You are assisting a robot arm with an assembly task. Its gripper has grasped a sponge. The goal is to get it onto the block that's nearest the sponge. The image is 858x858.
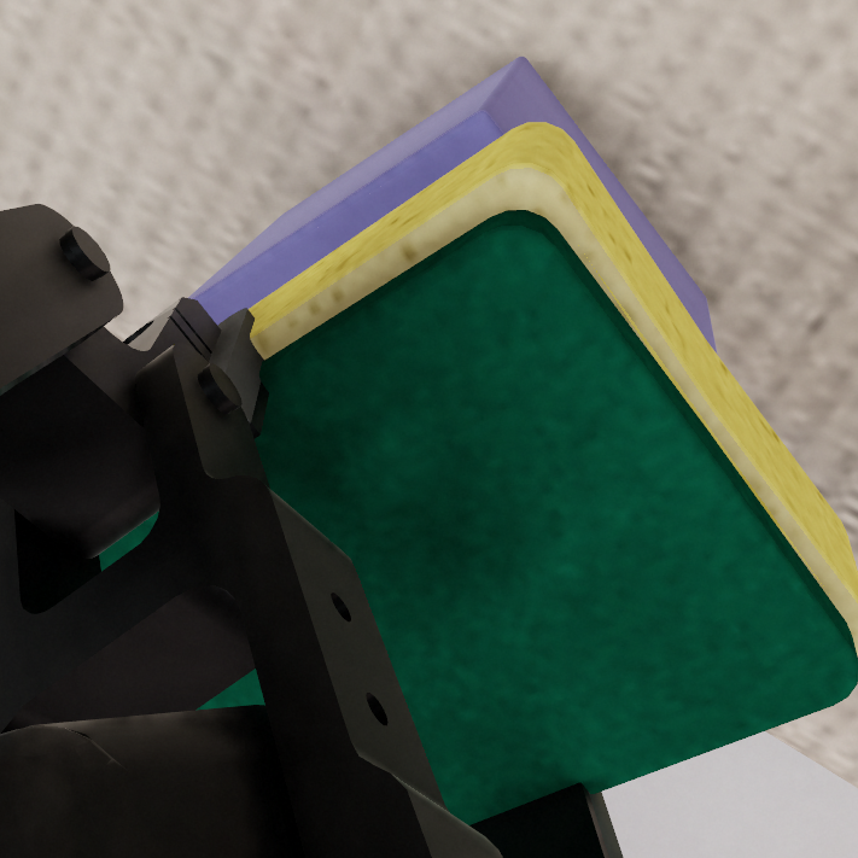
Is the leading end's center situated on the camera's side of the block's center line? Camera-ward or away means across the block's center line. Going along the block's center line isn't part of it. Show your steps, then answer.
Leading end at (396, 501), block at (438, 378)
Gap along the axis ≈ 36.9 mm
Pushed straight on, it lands at (435, 401)
Its miss has a component of 22.6 px away from the camera
Scale that way ≈ 5.19 px/mm
Offset = 22.6 / 5.19 = 4.4 mm
So: No
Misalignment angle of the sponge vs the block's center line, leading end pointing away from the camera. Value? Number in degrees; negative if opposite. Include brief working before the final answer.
If it were straight, the sponge would be seen about 30° from end-on
It's seen about 35° from end-on
Its rear end leans 35 - 30 = 5° away from the camera, so its leading end points towards the camera
So: -5
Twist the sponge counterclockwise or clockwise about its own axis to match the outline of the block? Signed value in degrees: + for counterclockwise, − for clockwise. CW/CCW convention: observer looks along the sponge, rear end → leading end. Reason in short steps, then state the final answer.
Across its leading end, its midline runs from (243, 307) to (538, 682)
Matched to the block, that would run from (245, 306) to (536, 682)
So it's rolled about 1° counterclockwise
So: -1
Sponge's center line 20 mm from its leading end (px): (367, 584)
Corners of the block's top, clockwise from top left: (162, 318), (497, 91), (736, 444), (387, 621)
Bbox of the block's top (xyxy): [162, 91, 736, 621]
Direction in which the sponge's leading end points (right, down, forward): [0.22, -0.37, 0.90]
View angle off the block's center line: 24 deg
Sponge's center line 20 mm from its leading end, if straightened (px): (368, 574)
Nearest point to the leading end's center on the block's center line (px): (399, 474)
